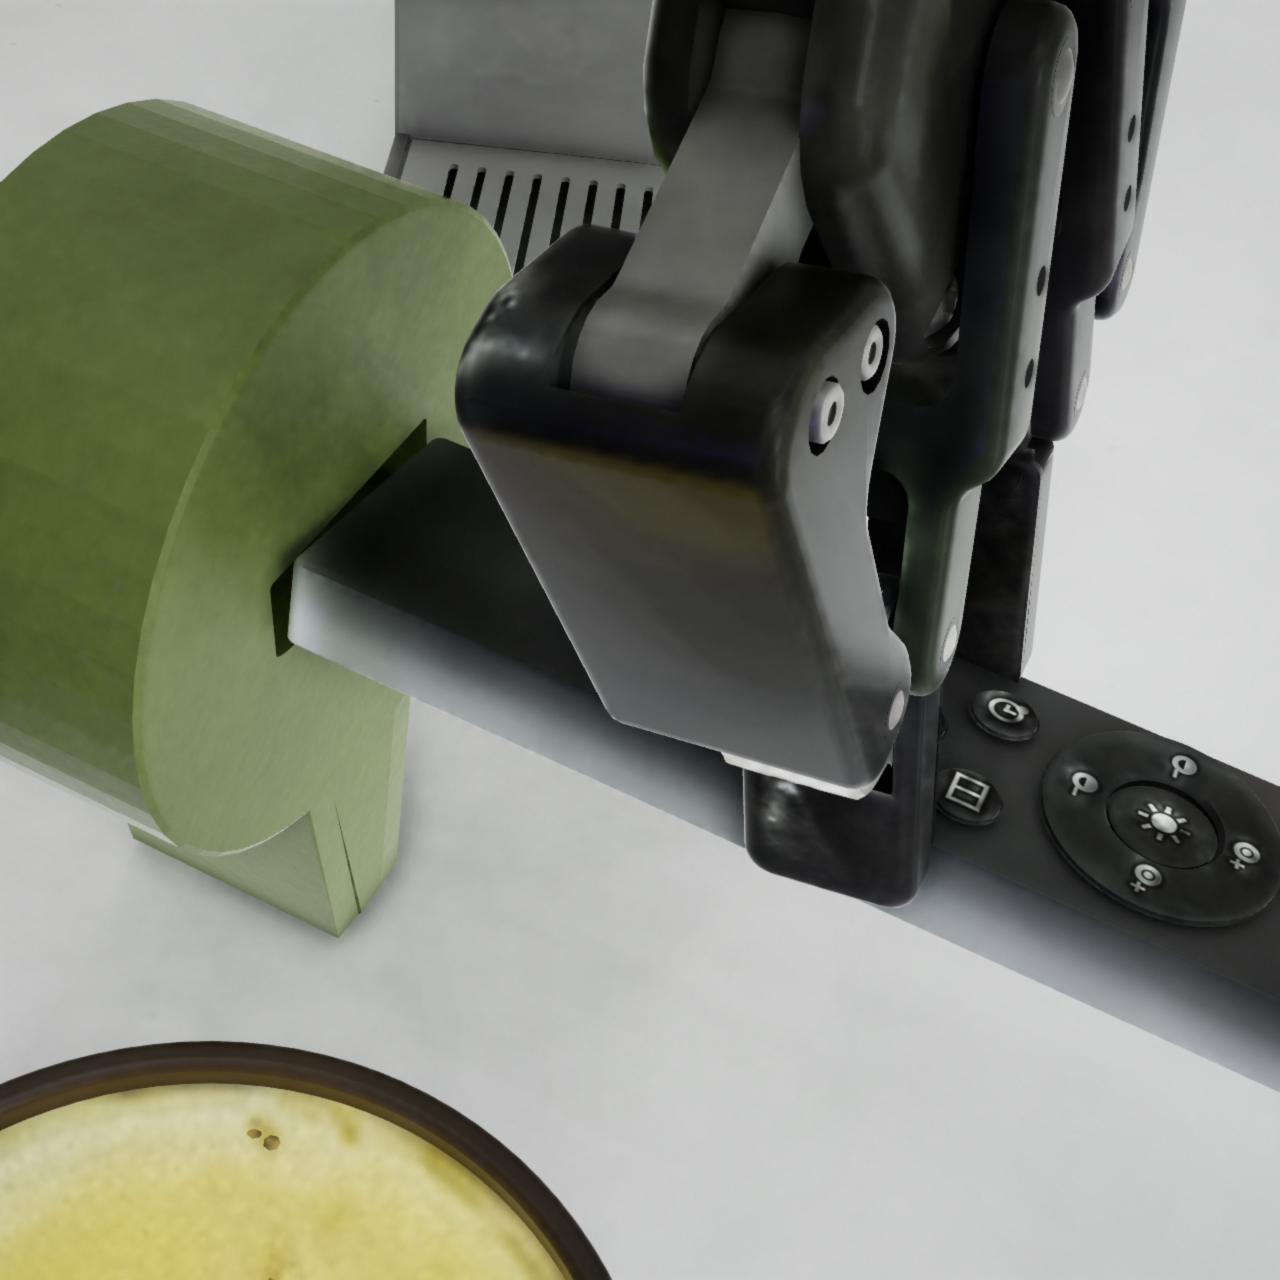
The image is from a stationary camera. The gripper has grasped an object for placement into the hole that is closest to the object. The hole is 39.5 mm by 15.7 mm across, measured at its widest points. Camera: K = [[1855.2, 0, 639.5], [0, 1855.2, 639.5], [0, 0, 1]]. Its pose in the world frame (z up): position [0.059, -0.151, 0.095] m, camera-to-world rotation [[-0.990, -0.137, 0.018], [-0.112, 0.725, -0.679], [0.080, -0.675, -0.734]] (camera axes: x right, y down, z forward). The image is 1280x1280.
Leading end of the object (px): x=362, y=536
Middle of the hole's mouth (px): x=353, y=538
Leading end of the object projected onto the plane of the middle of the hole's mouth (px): x=351, y=532
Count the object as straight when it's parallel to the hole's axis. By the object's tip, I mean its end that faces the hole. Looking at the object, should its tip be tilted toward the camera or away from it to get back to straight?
away
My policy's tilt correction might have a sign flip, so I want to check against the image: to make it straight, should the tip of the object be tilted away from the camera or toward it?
The tip should be tilted away from the camera.
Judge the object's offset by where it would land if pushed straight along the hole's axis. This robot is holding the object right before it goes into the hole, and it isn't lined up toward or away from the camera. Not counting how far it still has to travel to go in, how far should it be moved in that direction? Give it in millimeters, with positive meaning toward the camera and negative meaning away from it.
-2 mm
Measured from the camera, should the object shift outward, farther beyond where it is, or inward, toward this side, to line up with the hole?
Outward
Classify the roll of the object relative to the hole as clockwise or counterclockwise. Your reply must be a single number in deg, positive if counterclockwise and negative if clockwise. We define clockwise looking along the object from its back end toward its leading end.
-10
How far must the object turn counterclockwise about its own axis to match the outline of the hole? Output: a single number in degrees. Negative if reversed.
10
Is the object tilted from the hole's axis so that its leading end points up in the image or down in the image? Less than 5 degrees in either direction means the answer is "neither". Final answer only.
neither
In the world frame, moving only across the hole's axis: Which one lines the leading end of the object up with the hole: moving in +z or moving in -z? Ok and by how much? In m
-z, 0.002 m
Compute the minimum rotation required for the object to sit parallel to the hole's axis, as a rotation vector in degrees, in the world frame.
[1, 2, -1]
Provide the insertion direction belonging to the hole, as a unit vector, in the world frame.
[0.94, -0.34, 0.00]
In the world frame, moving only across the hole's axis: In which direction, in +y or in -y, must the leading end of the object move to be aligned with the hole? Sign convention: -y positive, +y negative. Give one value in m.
0.001
